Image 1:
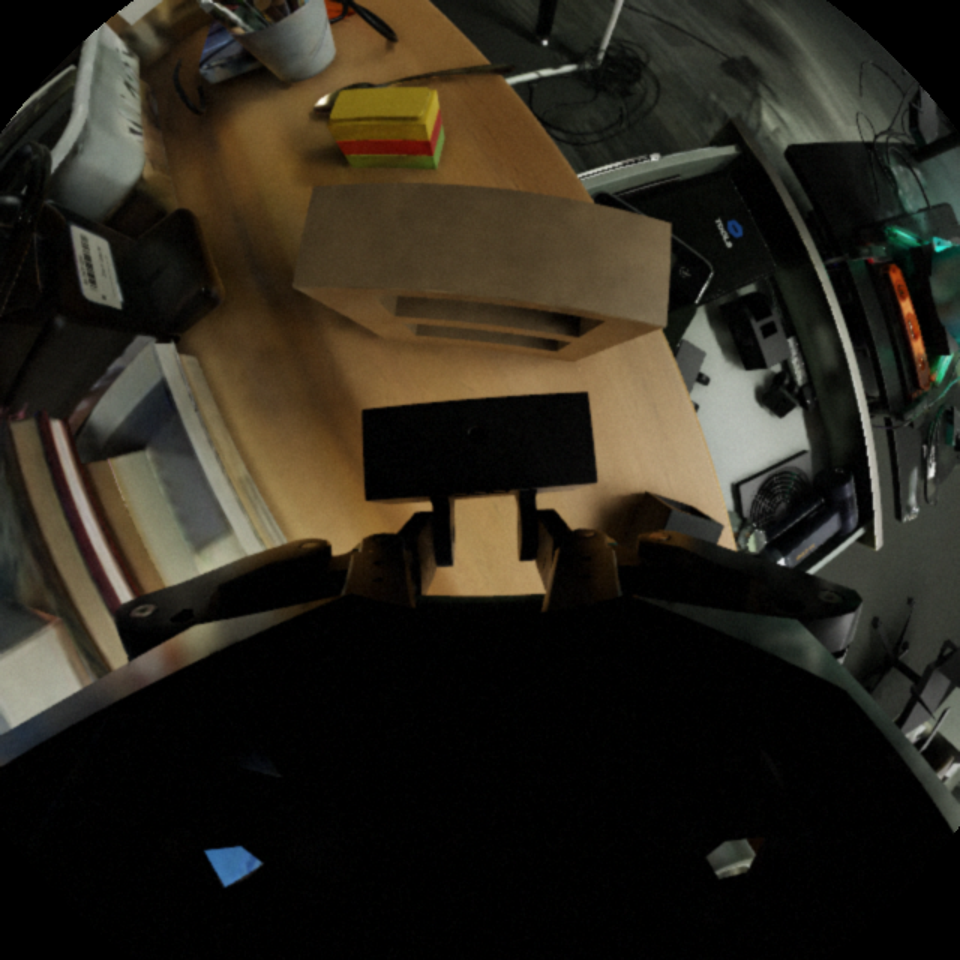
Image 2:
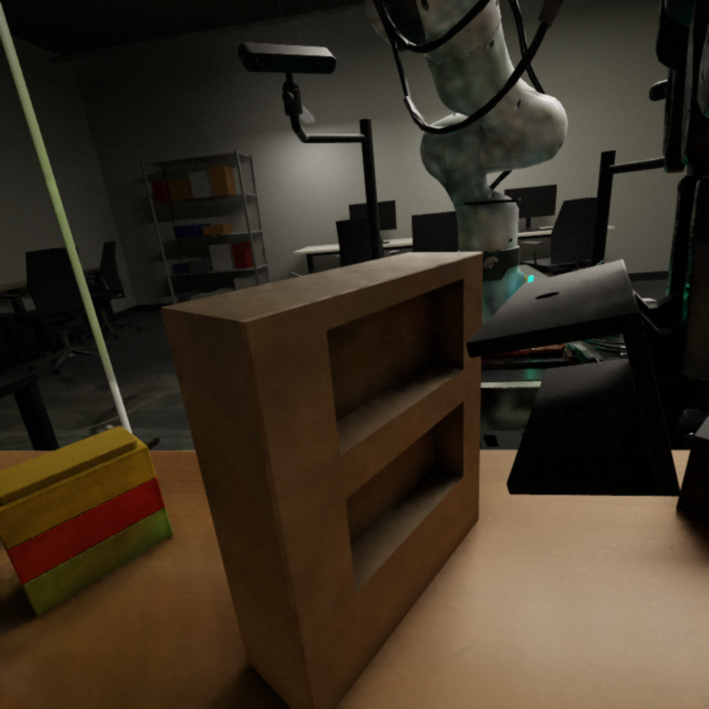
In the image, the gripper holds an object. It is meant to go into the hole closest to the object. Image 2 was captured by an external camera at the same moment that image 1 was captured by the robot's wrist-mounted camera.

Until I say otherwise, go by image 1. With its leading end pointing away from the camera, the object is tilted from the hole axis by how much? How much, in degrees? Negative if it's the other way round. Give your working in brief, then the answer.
If it were straight, the object would be seen about 92° from end-on
It's seen about 75° from end-on
Its tail end leans 92 - 75 = 17° toward the camera, so its leading end points away from the camera
Answer: 17
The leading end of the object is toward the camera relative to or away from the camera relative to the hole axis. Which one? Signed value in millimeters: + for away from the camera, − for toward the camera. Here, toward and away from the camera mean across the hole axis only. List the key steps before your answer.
Image 1: leading end at [475, 412], hole at [487, 315]
Image 2: leading end at [517, 364], hole at [411, 353]
Let g be the gap along the axis, d the offset away from image 1's camera, and s the offset to the right in image 1
s ≈ -0.1 mm
In image 1 it looks 35.7 mm out along the axis: 0.98 g + 0.2 d = 35.7
In image 2 it looks -2.5 mm across the axis (down is positive): 0.93 d - 0.37 s = -2.5
Solving: g = 37.0 mm, d = -2.7 mm
Answer: -2.7
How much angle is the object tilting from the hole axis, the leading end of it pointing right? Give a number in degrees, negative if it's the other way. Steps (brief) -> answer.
Leading end at [475, 412]
50 mm back along its center line: [485, 549]
If it were straight, that would be at [460, 541]
The difference has a component of 24.7 px right
At about 2.68 px/mm, that's 24.7 / 2.68 = 9.2 mm
Its tail end leans asin(9.2 / 50) = 11° that way, so its leading end points left
Answer: -11
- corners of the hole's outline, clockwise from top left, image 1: [369, 294], [605, 321], [579, 337], [394, 316]
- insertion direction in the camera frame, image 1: [0.12, -0.97, -0.20]
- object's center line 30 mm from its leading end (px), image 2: [641, 343]
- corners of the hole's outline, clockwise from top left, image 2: [325, 328], [463, 278], [463, 369], [340, 455]
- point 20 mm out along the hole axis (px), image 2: [463, 363]
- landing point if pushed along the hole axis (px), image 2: [410, 346]
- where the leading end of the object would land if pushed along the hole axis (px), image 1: [487, 313]
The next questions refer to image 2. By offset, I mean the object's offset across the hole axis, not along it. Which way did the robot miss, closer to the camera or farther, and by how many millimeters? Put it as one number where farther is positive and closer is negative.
-1.1 mm
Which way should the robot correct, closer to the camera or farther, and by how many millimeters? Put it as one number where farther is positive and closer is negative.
+1.1 mm
